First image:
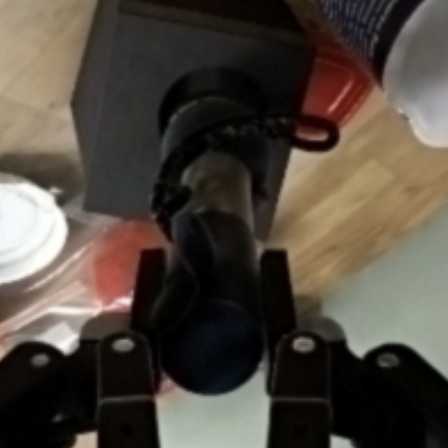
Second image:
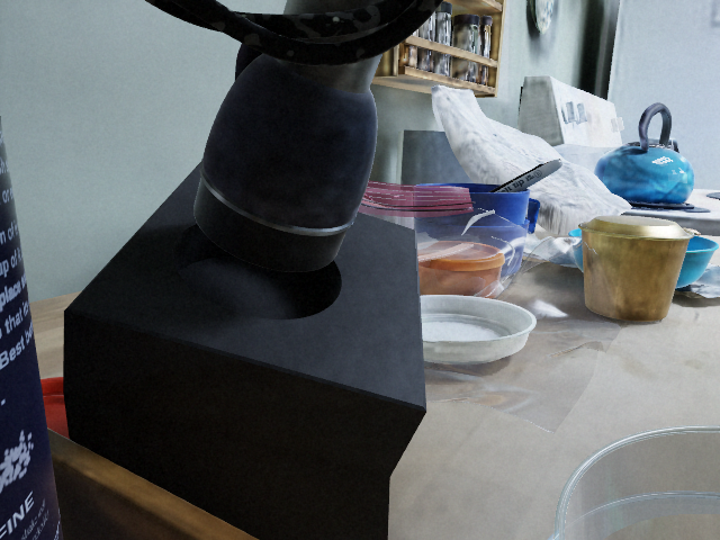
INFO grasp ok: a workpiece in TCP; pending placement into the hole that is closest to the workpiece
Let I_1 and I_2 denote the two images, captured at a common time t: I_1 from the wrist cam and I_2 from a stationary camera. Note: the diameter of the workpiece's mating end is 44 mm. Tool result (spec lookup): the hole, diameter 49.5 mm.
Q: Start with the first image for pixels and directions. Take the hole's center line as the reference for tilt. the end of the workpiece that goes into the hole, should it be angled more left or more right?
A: left
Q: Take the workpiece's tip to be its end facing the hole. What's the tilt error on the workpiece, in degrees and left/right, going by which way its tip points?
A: 3.6° right
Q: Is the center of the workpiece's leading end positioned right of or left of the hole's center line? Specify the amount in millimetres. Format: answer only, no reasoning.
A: 0.5 mm left
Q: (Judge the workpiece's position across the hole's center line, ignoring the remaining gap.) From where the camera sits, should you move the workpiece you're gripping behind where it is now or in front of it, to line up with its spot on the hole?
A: In front
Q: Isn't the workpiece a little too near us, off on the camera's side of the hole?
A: No
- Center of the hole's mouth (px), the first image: [215, 121]
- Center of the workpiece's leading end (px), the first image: [217, 136]
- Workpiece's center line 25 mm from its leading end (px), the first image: [216, 160]
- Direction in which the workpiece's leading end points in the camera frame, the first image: [0.03, -0.29, 0.96]
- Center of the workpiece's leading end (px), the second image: [268, 228]
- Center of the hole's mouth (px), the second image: [260, 263]
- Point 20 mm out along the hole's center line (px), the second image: [275, 204]
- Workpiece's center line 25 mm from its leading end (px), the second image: [294, 149]
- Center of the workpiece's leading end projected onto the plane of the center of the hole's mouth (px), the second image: [261, 257]
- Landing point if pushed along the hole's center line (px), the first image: [215, 128]
